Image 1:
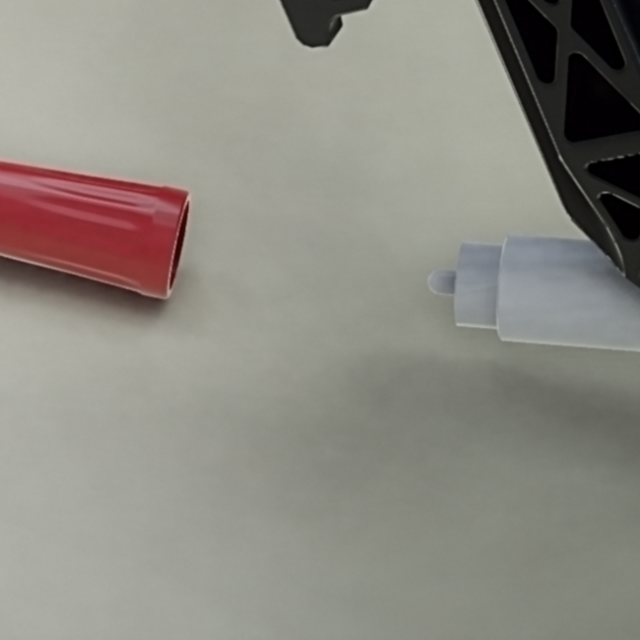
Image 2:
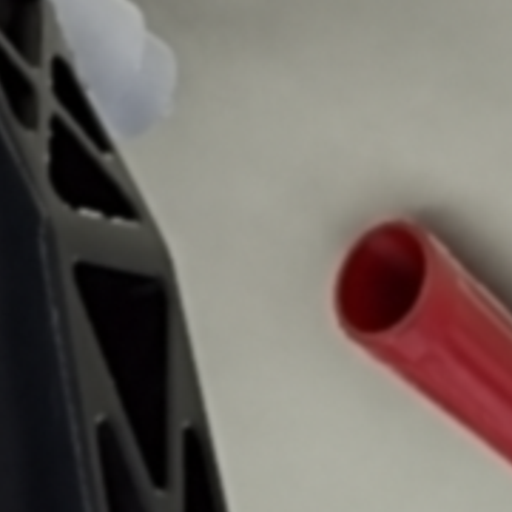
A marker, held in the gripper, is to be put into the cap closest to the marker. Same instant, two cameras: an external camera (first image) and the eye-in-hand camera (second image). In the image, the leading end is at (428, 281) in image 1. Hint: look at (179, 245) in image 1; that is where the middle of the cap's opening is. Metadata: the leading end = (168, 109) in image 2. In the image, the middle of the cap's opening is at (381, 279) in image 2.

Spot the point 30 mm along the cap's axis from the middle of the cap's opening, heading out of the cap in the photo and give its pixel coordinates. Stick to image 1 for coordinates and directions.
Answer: (391, 290)
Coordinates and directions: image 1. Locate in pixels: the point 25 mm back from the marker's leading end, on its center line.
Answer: (610, 295)
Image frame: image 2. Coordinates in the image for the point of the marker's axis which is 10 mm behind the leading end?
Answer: (104, 64)
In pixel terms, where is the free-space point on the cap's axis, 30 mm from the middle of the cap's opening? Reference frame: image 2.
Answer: (196, 117)
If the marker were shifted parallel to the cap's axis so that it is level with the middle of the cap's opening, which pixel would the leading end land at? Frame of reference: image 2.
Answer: (388, 302)
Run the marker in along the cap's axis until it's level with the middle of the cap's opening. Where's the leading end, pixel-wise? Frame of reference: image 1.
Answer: (181, 228)
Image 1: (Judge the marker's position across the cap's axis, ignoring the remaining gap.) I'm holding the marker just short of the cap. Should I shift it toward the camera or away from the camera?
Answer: I should shift it away from the camera.
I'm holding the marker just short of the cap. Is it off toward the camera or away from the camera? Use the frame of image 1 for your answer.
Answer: It's off toward the camera.
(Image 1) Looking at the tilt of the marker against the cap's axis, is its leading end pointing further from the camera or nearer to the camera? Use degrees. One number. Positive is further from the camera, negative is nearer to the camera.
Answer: 6
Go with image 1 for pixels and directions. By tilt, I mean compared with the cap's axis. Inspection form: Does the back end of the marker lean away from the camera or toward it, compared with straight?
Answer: The back end leans 6° toward the camera.
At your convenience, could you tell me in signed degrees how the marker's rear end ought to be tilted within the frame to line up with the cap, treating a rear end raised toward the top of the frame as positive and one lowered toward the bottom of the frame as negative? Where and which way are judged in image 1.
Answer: -7°
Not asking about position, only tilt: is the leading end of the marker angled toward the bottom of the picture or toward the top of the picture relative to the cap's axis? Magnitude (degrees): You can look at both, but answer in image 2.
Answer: up, 5°
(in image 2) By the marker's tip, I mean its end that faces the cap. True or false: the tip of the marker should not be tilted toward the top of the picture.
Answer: True
